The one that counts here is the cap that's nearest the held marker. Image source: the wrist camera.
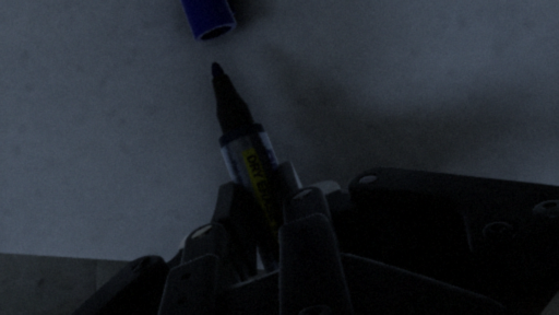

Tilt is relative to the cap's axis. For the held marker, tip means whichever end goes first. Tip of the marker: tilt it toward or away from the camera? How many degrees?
Toward, 13.1°

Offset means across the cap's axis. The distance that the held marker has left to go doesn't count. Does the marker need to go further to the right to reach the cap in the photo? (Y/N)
Y

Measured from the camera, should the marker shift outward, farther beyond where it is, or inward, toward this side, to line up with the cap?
Outward
